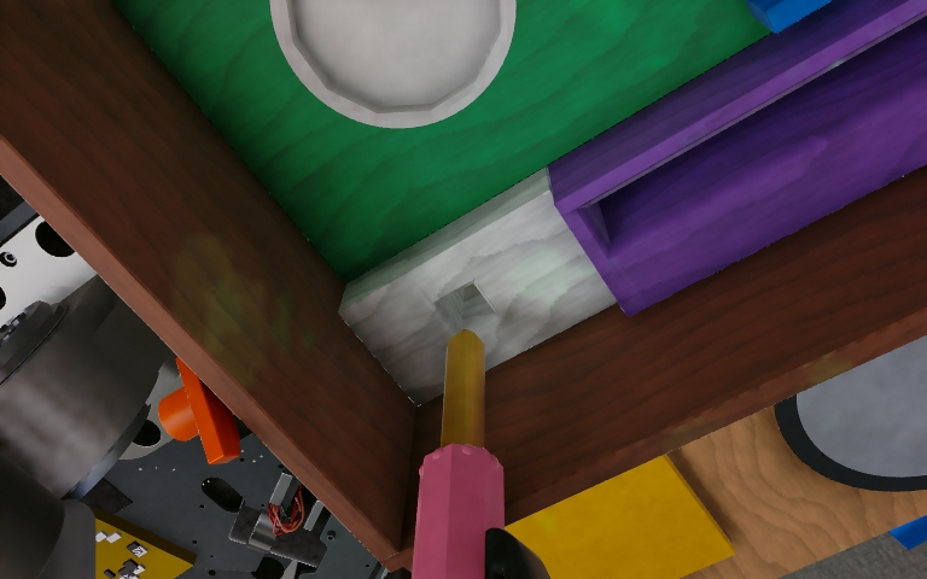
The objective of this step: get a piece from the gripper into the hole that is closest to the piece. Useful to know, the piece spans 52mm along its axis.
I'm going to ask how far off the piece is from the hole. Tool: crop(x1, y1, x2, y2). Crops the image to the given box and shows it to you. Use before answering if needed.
crop(350, 240, 580, 470)
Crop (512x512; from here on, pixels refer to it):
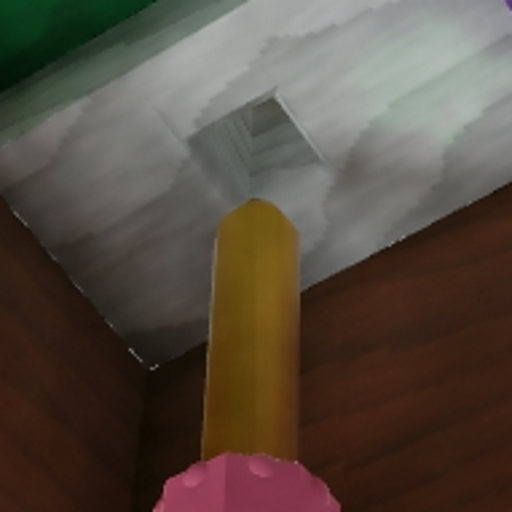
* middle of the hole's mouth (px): [261, 156]
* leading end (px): [257, 213]
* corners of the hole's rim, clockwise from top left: [188, 142], [276, 93], [332, 169], [246, 216]
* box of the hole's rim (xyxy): [188, 93, 332, 216]
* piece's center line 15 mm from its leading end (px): [252, 353]
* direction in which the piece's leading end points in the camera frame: [0.02, -0.60, 0.80]
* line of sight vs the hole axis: 31.1 deg
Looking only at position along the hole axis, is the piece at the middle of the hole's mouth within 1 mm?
no
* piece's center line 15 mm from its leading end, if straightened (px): [253, 331]
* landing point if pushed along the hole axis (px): [260, 152]
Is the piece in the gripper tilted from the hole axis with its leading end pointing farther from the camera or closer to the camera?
closer
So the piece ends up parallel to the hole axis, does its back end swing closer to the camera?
yes
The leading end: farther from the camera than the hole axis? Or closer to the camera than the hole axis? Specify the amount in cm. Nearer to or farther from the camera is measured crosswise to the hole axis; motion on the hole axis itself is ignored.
0.0 cm
